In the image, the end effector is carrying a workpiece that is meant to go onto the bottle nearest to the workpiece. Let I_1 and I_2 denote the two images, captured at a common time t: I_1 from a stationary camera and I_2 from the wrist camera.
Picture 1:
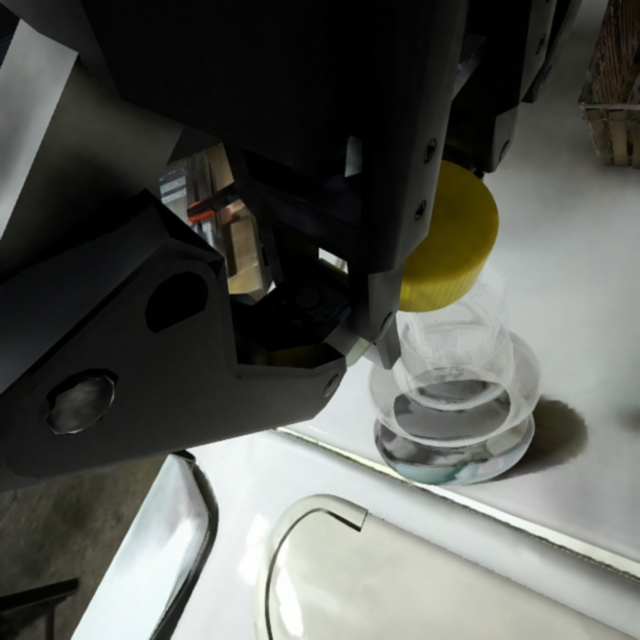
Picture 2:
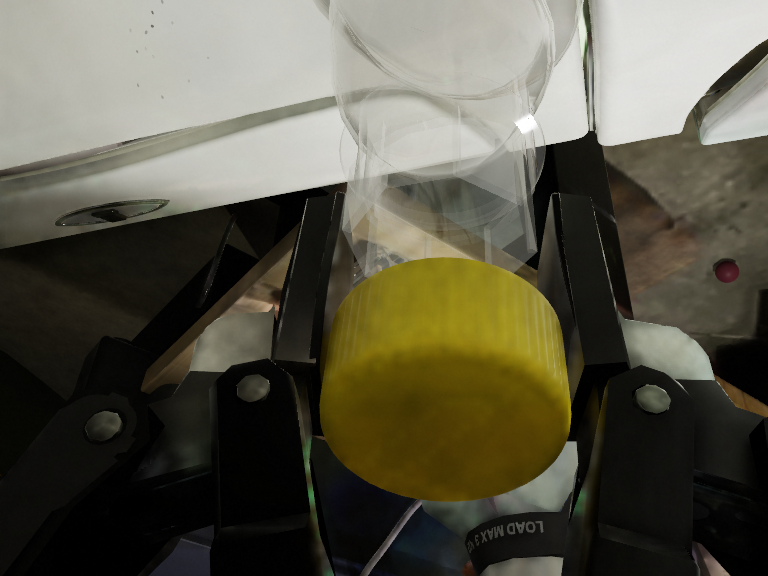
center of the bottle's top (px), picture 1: (453, 288)
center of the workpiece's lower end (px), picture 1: (413, 252)
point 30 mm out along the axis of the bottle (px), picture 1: (456, 215)
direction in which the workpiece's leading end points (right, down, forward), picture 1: [0.12, 0.37, 0.92]
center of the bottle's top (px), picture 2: (440, 241)
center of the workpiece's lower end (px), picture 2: (444, 345)
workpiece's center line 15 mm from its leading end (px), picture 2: (444, 423)
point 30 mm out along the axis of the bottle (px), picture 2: (438, 419)
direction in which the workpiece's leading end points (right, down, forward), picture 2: [0.07, -0.66, 0.75]
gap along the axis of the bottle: 11.3 mm
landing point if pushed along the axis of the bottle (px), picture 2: (445, 287)
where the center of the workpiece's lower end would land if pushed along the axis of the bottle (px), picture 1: (415, 275)
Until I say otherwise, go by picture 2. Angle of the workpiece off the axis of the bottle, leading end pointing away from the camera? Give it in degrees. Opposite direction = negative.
11
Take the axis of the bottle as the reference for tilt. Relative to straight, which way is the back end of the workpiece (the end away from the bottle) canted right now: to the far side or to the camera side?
Camera side
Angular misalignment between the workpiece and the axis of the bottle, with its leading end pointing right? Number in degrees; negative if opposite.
0
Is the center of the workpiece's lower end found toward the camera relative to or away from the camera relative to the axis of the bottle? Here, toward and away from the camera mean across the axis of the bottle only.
away
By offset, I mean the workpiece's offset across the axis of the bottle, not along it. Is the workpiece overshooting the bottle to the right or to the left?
right
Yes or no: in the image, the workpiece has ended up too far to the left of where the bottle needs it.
No
